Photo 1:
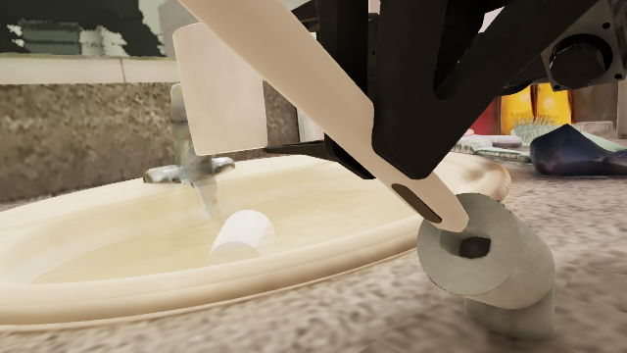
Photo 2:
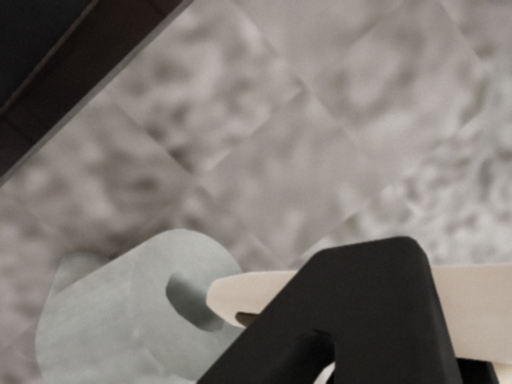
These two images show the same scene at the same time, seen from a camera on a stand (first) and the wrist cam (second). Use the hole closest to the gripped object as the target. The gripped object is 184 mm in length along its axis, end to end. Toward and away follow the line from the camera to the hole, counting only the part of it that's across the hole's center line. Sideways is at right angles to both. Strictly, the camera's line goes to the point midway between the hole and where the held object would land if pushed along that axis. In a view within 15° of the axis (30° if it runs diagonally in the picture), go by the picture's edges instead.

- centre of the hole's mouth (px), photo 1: [463, 241]
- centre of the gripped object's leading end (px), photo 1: [456, 226]
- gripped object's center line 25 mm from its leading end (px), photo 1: [402, 173]
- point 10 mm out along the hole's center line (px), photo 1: [448, 233]
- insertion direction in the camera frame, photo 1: [0.66, 0.33, 0.67]
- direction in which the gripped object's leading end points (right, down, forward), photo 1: [0.68, 0.54, 0.50]
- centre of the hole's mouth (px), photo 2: [197, 302]
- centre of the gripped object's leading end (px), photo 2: [215, 302]
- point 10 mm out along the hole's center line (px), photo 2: [232, 287]
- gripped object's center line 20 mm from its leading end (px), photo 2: [304, 305]
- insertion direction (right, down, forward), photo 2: [-0.67, 0.37, 0.64]
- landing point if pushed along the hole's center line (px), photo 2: [190, 312]
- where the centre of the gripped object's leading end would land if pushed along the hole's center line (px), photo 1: [467, 233]
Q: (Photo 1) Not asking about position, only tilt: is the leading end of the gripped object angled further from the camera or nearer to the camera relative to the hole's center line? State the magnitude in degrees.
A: 13° nearer
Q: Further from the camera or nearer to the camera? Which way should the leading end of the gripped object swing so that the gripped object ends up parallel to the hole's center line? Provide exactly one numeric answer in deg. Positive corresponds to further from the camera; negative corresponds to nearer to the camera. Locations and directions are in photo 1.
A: 13
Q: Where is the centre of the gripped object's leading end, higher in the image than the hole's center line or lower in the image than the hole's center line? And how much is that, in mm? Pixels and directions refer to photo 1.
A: 2.5 mm higher
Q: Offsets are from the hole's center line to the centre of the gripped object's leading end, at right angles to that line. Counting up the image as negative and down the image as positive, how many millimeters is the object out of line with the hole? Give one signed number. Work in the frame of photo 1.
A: -2.5 mm
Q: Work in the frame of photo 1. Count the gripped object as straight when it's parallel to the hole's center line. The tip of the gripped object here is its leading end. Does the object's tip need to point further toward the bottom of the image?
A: No
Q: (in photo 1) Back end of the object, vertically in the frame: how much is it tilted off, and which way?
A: 9°, up
